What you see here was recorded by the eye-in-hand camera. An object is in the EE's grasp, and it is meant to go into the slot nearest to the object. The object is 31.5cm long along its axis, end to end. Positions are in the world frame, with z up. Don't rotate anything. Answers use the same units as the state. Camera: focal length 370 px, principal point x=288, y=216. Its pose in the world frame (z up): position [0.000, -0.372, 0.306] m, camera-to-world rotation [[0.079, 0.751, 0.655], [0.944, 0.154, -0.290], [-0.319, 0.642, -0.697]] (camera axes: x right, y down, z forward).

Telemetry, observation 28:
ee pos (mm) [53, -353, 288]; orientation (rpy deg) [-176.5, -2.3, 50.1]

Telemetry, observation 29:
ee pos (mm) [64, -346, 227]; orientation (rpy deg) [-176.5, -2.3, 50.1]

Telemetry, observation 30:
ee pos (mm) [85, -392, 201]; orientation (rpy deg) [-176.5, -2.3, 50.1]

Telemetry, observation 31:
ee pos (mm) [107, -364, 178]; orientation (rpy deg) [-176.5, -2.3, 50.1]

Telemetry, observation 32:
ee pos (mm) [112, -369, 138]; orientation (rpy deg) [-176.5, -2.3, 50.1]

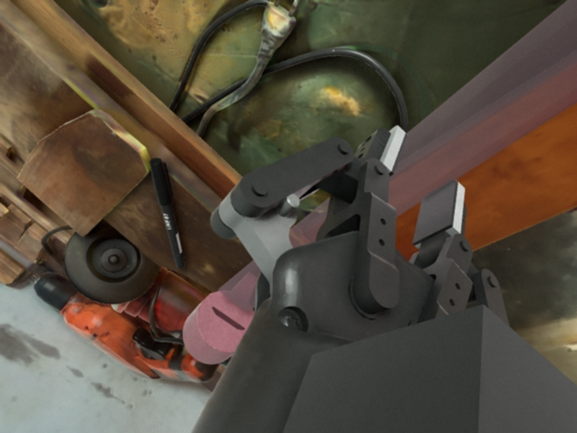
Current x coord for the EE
112 mm
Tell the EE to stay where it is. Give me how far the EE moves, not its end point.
[0, 0, 0]
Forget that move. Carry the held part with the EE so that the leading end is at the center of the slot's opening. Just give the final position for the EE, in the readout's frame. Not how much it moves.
[134, -375, 146]
